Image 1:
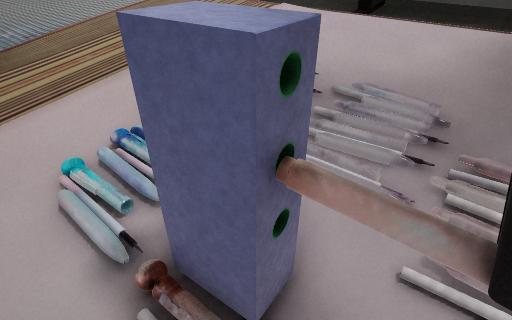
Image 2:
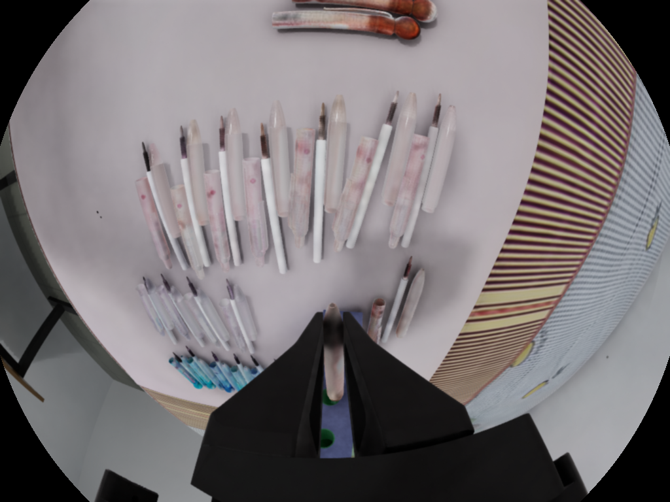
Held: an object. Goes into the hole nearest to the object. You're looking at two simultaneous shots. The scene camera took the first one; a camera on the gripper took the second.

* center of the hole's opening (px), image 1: [285, 160]
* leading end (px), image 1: [282, 167]
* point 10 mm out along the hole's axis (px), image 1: [310, 170]
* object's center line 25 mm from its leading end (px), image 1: [351, 199]
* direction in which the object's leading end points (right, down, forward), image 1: [-0.81, -0.38, 0.44]
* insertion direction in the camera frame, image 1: [-0.81, -0.32, 0.48]
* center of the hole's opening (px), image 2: [330, 396]
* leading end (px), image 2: [335, 395]
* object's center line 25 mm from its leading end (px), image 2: [334, 378]
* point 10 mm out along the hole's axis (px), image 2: [329, 391]
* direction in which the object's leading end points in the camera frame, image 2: [0.02, 0.87, 0.49]
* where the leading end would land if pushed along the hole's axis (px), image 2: [335, 396]
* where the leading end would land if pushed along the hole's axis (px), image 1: [279, 166]

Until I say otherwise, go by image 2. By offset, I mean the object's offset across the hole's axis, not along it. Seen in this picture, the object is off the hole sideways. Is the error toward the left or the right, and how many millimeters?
Toward the right, 4 mm

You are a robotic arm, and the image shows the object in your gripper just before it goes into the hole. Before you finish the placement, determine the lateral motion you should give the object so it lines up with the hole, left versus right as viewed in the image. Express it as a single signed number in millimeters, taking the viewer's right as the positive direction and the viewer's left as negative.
-4 mm

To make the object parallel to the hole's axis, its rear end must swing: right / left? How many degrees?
0°

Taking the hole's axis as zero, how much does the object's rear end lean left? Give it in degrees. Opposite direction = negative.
0

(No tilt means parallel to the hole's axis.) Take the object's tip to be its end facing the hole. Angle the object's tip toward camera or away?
away

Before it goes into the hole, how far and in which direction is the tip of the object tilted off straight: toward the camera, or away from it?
4° toward the camera
